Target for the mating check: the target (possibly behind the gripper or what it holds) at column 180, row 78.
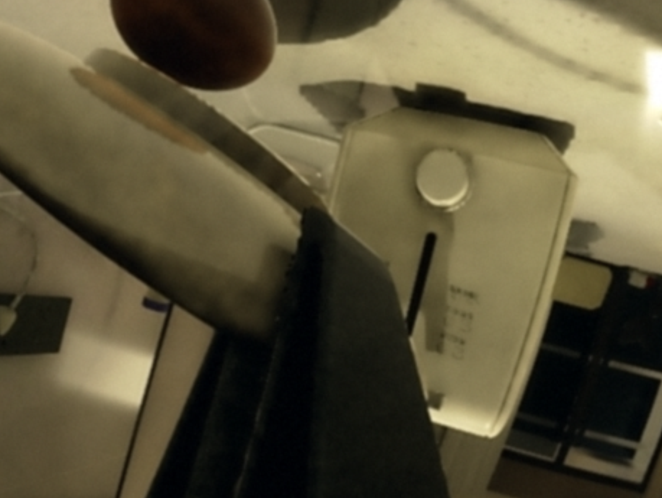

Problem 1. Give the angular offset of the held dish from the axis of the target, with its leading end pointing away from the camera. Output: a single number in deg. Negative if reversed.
0

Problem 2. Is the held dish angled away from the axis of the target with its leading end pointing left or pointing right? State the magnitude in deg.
Right, 19°

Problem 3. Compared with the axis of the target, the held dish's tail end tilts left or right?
Left
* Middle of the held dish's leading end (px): (213, 139)
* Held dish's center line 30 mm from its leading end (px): (153, 222)
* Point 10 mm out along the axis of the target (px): (170, 109)
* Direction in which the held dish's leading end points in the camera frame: [0.58, -0.81, 0.12]
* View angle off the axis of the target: 77°
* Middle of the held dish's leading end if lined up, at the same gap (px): (165, 124)
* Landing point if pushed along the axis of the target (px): (228, 93)
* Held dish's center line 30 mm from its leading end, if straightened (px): (183, 237)
